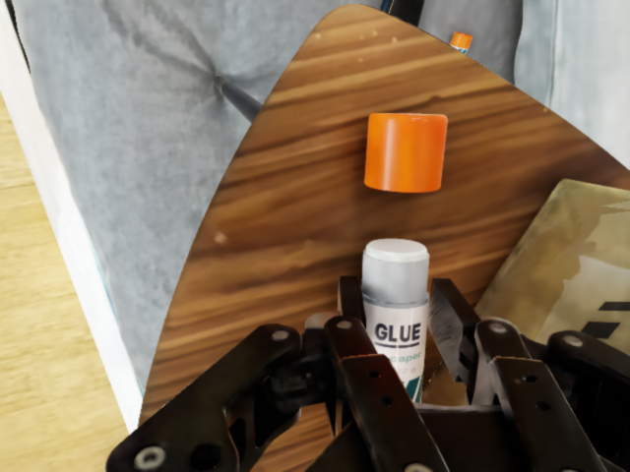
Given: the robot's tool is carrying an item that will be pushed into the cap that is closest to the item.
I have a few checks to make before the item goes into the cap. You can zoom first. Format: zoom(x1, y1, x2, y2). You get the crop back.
zoom(240, 90, 540, 390)
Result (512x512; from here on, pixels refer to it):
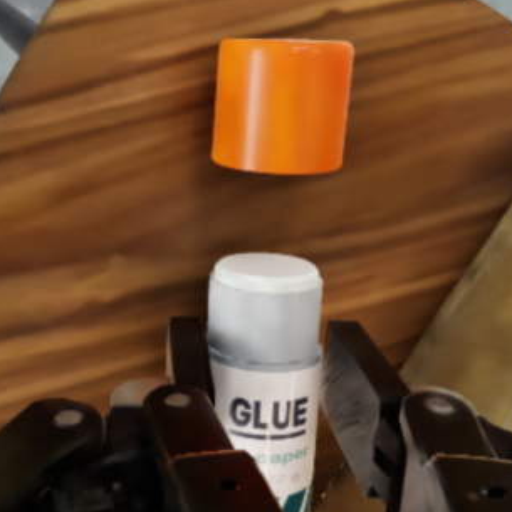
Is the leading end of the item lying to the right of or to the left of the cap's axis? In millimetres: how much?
left, 0.2 mm
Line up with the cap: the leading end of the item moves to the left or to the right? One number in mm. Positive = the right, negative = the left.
0.2
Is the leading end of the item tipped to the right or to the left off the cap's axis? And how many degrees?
left, 1°
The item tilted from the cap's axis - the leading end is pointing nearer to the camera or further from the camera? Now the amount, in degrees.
further, 3°
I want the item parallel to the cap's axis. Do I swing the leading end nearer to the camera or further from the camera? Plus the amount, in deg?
nearer, 3°
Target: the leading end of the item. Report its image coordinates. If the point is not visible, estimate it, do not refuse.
(266, 263)
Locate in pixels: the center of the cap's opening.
(275, 161)
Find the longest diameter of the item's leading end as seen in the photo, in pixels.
104 px
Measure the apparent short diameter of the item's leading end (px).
26 px
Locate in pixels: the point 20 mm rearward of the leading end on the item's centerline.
(261, 349)
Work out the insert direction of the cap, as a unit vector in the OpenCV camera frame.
[0.02, -0.96, -0.29]
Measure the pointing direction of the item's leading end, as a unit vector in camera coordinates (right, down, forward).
[0.01, -0.97, -0.24]
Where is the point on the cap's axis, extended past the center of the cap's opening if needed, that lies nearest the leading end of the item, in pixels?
(267, 259)
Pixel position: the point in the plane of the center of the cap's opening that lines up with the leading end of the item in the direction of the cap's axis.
(274, 164)
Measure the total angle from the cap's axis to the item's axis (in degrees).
3°
